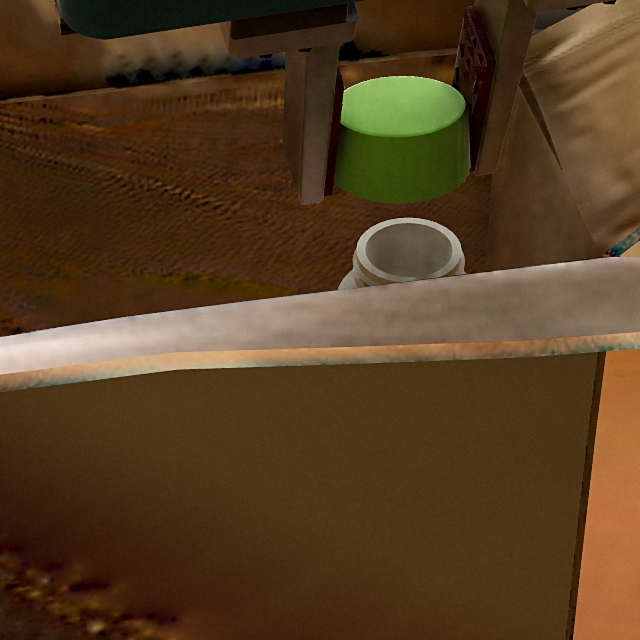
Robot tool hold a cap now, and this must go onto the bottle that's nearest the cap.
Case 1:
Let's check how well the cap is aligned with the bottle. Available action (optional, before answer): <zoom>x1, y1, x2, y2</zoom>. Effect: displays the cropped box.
<zoom>210, 90, 530, 410</zoom>
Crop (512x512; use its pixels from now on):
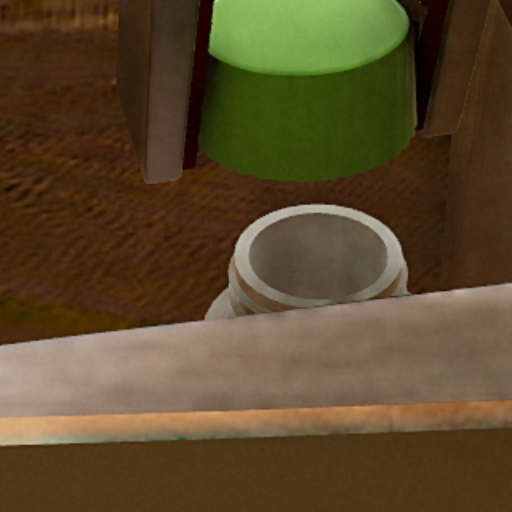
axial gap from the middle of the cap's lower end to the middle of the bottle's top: 26.4 mm
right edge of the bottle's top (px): x=403, y=256
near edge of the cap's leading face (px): x=303, y=182
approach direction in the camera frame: [0.01, 0.76, 0.65]
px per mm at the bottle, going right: 6.8
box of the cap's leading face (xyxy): [194, 74, 416, 181]
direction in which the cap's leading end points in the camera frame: [0.05, 0.84, 0.54]

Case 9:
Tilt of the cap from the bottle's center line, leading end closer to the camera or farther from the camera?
closer

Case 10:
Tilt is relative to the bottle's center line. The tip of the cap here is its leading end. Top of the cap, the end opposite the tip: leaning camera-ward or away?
Away
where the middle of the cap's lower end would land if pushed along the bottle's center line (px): x=302, y=272
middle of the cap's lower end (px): x=305, y=126

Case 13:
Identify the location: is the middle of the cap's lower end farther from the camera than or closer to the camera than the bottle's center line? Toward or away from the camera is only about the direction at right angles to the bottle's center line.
closer

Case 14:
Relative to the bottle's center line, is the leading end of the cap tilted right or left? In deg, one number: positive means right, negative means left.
2

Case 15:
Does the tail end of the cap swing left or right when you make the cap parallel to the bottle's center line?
right
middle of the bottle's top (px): x=318, y=255
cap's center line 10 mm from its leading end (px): x=303, y=63
